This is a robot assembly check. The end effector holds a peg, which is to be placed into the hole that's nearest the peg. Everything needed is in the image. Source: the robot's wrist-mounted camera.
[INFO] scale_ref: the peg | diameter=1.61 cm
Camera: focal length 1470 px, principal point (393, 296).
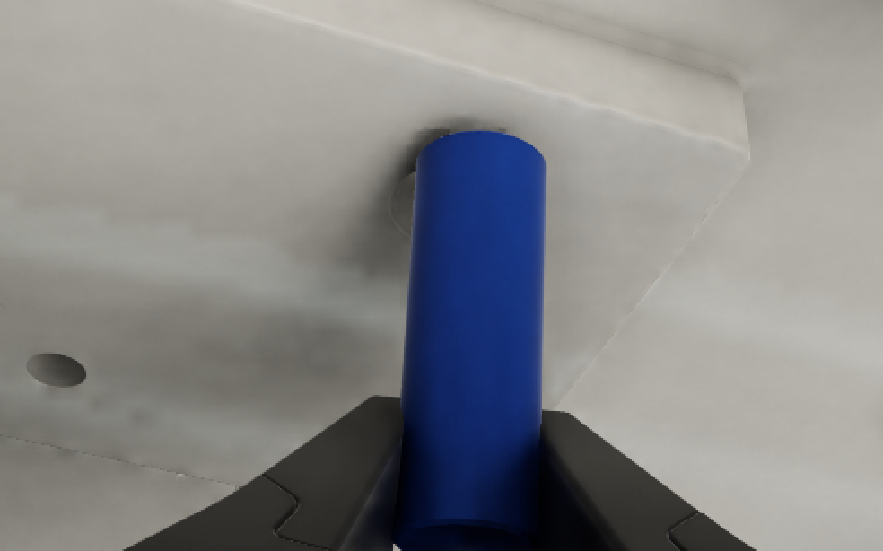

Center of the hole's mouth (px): (455, 207)
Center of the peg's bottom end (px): (481, 163)
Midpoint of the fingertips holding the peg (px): (477, 429)
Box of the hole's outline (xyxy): [390, 163, 519, 249]
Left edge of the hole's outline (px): (390, 206)
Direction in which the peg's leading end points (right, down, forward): [0.06, -0.89, 0.45]
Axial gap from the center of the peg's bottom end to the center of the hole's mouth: 2.3 mm
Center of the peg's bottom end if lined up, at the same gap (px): (454, 221)
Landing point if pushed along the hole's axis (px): (481, 150)
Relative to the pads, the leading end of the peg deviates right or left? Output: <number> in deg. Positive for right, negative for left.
-1
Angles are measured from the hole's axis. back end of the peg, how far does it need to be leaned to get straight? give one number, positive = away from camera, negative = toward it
-11°
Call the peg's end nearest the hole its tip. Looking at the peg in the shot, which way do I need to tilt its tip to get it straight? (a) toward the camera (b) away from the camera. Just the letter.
b
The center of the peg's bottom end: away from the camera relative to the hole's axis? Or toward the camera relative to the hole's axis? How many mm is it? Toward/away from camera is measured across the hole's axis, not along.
Toward, 10.9 mm
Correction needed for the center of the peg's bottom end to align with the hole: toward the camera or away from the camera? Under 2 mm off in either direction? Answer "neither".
Away
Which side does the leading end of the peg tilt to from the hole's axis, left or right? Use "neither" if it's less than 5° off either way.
neither
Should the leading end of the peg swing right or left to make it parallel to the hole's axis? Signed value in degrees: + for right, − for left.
-1
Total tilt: 11°
